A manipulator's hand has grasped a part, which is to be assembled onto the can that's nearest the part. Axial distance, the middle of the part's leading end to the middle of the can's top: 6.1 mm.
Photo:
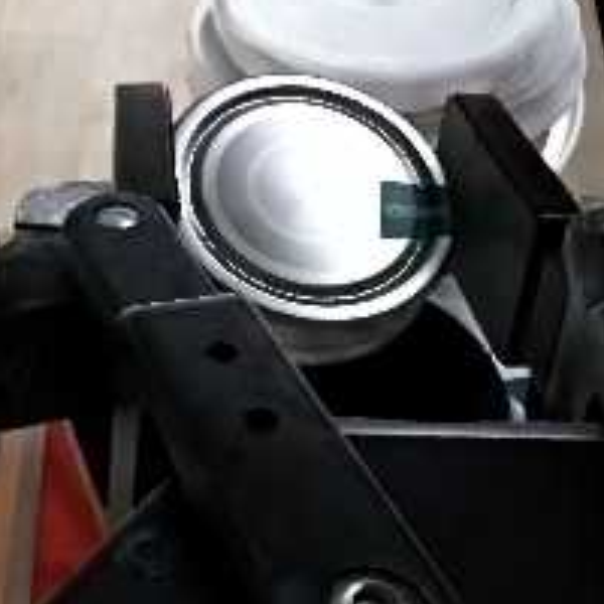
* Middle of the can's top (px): [373, 400]
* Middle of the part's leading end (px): [289, 236]
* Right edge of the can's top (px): [513, 440]
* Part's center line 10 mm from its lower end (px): [304, 200]
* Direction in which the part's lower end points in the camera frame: [-0.10, 0.60, 0.80]
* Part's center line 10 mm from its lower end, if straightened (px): [295, 198]
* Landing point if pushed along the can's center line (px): [285, 258]
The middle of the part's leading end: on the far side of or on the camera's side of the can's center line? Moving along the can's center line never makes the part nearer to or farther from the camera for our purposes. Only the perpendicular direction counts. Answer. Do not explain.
Far side
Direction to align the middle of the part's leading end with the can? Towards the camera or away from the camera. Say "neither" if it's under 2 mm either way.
Towards
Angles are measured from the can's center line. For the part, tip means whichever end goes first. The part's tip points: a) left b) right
a
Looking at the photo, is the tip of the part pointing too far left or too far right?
It's pointing too far left.
